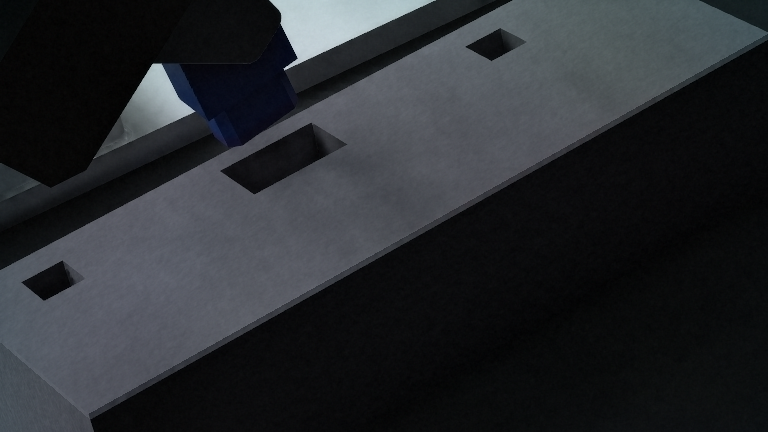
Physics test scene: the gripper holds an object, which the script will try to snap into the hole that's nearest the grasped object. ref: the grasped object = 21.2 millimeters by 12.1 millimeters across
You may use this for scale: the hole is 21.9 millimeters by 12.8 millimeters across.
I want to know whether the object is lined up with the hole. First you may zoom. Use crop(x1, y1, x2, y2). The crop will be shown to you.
crop(140, 0, 390, 250)
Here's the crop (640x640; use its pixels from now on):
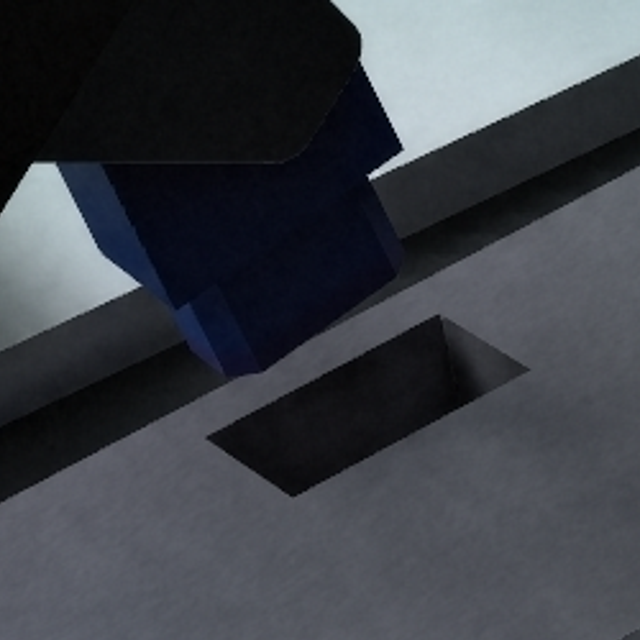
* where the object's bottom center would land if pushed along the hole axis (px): (328, 398)
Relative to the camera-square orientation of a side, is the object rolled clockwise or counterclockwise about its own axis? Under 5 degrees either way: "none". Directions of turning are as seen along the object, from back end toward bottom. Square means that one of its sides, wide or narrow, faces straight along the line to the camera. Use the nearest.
counterclockwise
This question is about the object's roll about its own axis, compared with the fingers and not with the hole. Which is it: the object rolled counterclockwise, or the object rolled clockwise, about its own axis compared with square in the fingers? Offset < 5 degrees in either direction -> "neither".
neither
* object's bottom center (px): (304, 306)
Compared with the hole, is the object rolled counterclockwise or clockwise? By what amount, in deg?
clockwise, 3 degrees
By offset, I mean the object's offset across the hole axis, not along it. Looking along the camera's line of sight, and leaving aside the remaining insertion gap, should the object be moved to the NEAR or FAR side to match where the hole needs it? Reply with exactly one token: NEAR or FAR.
NEAR
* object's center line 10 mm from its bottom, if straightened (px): (275, 193)
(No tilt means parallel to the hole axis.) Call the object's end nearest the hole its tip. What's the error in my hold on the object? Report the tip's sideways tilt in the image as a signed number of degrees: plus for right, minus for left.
10°
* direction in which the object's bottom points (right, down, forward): [0.35, 0.73, 0.59]
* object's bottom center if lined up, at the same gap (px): (343, 311)
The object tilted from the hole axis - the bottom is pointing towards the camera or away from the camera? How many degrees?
away, 4 degrees
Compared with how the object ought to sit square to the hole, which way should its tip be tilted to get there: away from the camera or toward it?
Toward it
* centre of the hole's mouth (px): (367, 404)
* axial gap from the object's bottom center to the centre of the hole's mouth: 8.3 mm
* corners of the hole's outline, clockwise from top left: (203, 437), (438, 313), (531, 369), (292, 498)
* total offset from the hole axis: 3.5 mm
